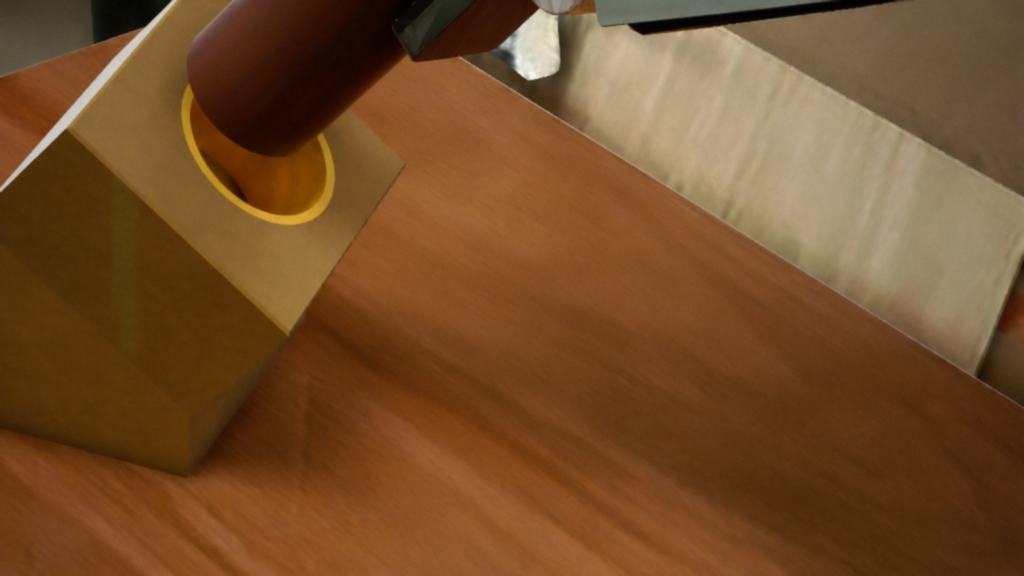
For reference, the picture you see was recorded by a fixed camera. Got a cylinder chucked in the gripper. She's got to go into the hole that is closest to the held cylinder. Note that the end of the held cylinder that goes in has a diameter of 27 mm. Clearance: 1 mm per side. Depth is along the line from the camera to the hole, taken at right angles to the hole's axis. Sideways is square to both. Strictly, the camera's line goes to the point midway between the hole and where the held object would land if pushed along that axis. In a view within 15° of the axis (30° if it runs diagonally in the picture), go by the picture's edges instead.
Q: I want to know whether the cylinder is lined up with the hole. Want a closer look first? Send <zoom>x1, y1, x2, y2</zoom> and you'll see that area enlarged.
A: <zoom>80, 0, 440, 360</zoom>
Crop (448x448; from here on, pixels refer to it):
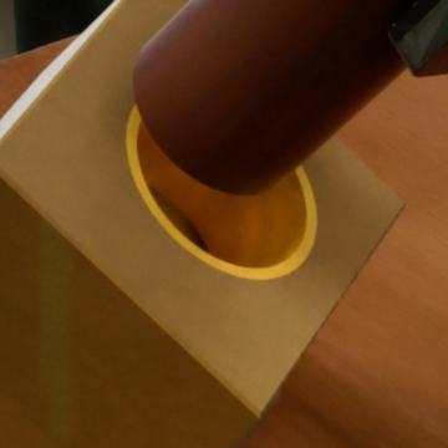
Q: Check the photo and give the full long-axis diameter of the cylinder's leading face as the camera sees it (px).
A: 194 px
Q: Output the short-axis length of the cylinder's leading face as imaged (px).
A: 126 px
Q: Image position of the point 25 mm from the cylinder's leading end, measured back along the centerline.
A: (315, 18)
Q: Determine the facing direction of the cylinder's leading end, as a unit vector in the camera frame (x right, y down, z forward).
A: [-0.61, 0.48, 0.64]
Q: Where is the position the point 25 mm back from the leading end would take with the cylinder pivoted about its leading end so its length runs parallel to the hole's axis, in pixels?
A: (317, 17)
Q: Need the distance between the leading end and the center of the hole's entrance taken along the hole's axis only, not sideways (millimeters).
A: 7 mm
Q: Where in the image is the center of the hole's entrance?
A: (223, 179)
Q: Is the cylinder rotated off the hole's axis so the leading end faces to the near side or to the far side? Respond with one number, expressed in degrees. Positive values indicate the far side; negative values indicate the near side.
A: 1.2
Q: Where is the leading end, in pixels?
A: (213, 113)
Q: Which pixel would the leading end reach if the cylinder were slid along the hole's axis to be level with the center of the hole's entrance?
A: (187, 138)
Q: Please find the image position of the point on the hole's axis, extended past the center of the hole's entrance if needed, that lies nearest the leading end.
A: (250, 154)
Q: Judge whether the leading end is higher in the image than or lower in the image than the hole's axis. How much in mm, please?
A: Higher, 8 mm
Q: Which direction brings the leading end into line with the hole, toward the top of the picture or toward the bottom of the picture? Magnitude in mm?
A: Down, 8 mm
